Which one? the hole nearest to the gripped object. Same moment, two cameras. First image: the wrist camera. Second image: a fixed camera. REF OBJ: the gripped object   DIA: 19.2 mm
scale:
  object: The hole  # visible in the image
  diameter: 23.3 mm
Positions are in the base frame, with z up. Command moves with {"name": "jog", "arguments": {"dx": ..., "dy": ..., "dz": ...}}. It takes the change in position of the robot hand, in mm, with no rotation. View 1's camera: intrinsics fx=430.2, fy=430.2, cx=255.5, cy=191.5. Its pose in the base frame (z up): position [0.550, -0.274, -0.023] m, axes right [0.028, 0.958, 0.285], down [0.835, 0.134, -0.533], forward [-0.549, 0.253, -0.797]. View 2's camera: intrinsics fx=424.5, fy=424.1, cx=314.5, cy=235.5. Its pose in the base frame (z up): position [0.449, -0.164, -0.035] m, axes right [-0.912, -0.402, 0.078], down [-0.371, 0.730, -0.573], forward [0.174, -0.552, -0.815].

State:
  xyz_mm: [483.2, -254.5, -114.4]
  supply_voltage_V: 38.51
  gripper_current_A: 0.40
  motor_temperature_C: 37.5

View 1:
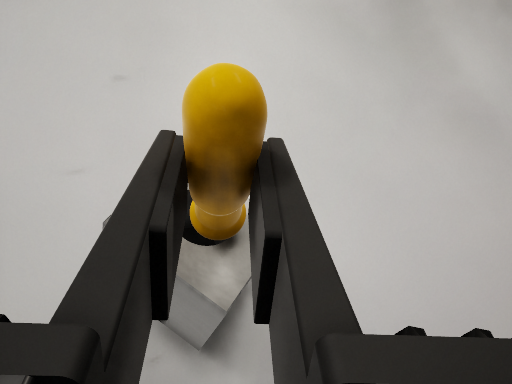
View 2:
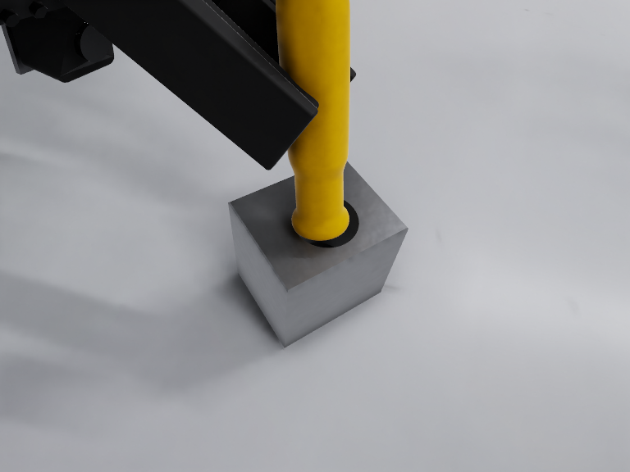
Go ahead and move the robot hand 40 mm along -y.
{"name": "jog", "arguments": {"dx": 0.0, "dy": -40.0, "dz": 0.0}}
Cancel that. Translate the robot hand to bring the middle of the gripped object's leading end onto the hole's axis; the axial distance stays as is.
{"name": "jog", "arguments": {"dx": -0.4, "dy": -4.3, "dz": 0.0}}
